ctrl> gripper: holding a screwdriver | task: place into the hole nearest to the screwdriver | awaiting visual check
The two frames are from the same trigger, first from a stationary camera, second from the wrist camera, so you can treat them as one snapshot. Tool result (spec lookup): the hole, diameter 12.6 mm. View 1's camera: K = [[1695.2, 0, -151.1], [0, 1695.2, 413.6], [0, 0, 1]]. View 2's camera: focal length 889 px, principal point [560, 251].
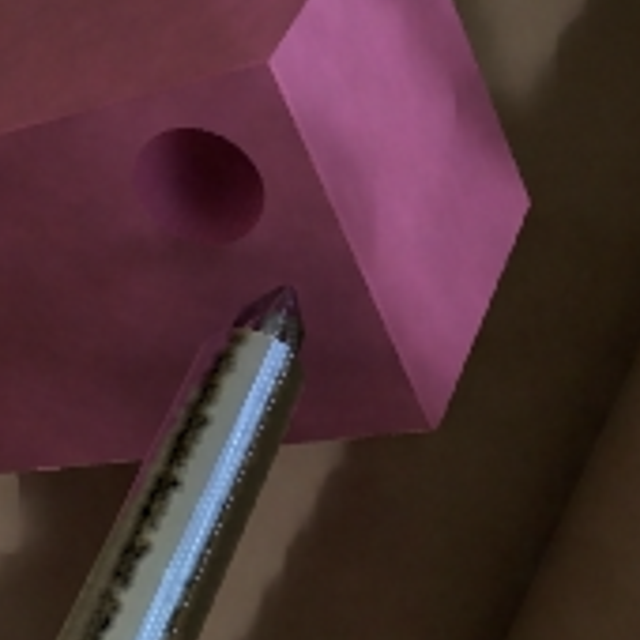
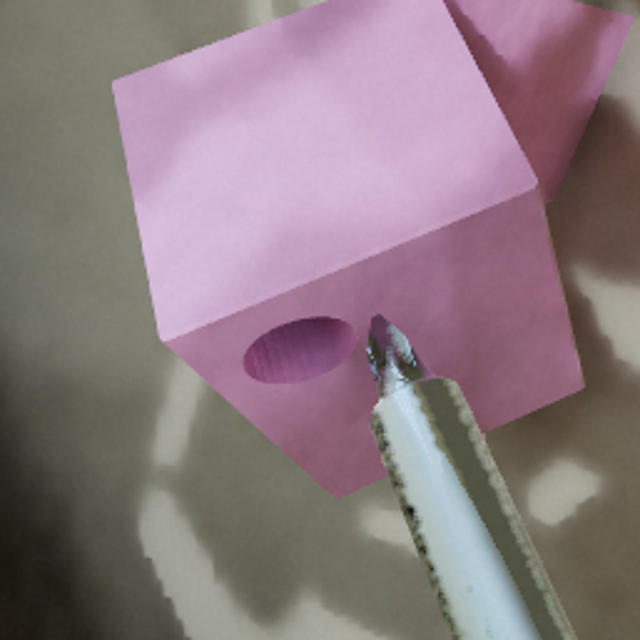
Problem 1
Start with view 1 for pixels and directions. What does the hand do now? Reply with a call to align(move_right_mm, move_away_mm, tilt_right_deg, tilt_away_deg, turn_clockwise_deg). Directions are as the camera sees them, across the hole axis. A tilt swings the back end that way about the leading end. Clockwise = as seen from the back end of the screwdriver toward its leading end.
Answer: align(-11.6, -1.8, -3, -2, 0)
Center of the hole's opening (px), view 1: [197, 187]
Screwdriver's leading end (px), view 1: [289, 287]
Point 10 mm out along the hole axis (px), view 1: [158, 249]
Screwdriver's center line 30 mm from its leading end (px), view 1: [181, 521]
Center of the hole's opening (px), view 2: [301, 351]
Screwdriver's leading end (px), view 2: [376, 317]
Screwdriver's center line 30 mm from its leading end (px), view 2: [489, 581]
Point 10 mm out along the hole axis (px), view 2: [323, 428]
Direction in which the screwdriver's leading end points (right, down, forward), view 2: [-0.44, -0.72, 0.53]
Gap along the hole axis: 4 mm
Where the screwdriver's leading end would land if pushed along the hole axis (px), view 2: [366, 288]
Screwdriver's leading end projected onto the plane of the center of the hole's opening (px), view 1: [302, 262]
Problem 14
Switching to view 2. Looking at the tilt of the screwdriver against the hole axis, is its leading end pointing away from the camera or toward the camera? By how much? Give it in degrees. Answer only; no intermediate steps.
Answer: Away, 1 degree
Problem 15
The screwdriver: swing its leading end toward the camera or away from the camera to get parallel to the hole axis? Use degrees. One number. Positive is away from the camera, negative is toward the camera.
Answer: -1
